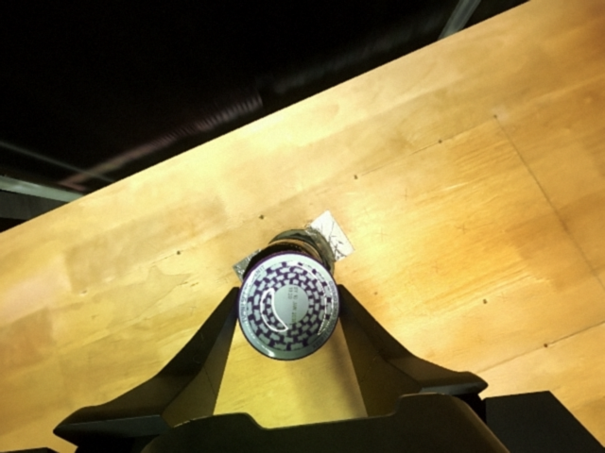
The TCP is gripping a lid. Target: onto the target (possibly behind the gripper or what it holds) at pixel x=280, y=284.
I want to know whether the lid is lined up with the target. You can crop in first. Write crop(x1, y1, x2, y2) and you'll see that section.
crop(170, 200, 370, 400)
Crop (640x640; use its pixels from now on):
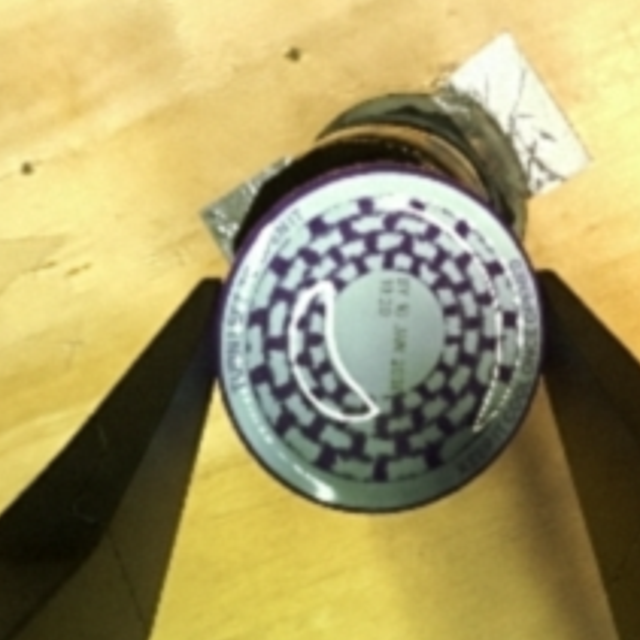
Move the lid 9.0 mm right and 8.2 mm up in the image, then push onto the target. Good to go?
No. That move goes the wrong way. Swing the lid's rear end 11.1° left and 4.0° down in the image, pivoting on its leading end. Shift the lid 9.0 mm left and 8.2 mm up in the image. Then slide it straight on.
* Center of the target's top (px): x=354, y=268
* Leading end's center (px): x=383, y=324
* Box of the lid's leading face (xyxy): [216, 162, 540, 502]
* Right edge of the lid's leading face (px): x=540, y=321
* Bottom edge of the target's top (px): x=353, y=403
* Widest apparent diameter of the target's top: 262 px
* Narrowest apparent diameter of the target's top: 249 px
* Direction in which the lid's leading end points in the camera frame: [-0.13, 0.17, 0.98]
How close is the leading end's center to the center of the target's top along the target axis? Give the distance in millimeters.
Unclear when looking along the axis: roughly 13 to 29 mm. A look from the side would help.
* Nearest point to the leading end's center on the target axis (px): x=341, y=283
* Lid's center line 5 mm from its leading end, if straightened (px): x=380, y=332
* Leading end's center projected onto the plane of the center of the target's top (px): x=392, y=305
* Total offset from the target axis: 12.2 mm
